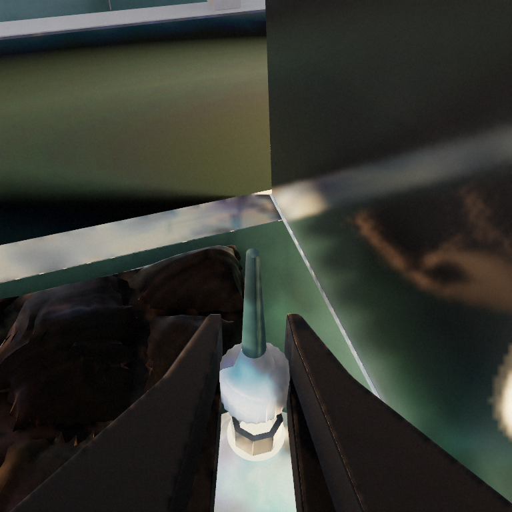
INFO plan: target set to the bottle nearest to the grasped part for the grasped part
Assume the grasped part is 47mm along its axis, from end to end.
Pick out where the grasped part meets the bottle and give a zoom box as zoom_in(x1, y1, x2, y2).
zoom_in(160, 260, 360, 460)
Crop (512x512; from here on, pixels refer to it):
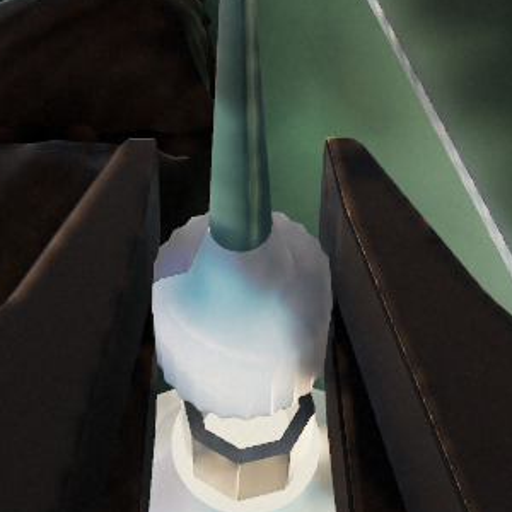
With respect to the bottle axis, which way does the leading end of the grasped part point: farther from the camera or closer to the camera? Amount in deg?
1 degree farther
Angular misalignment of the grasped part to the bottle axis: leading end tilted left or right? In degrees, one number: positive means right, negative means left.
1
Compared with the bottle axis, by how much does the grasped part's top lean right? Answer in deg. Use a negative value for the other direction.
-1
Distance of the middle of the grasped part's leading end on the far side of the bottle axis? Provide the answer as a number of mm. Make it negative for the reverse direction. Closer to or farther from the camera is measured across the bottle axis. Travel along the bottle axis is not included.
3.9
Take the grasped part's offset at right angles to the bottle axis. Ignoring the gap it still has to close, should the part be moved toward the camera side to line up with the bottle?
Yes
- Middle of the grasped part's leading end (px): (242, 337)
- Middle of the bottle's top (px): (247, 399)
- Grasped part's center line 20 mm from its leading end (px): (240, 213)
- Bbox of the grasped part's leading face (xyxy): [152, 260, 330, 422]
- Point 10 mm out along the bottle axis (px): (250, 343)
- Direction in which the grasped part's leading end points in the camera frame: [0.01, 0.69, 0.72]
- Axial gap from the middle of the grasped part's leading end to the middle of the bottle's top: 4.2 mm
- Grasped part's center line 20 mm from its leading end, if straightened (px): (246, 208)
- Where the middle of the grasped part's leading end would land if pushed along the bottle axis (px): (241, 360)
